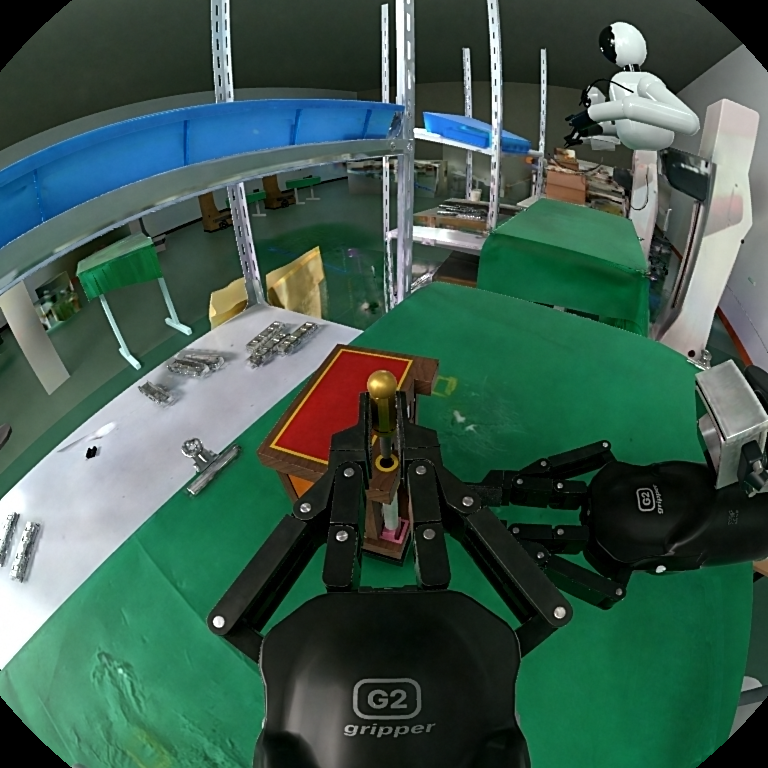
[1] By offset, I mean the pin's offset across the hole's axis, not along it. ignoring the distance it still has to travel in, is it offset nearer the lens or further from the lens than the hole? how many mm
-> further from the lens, 3.2 mm
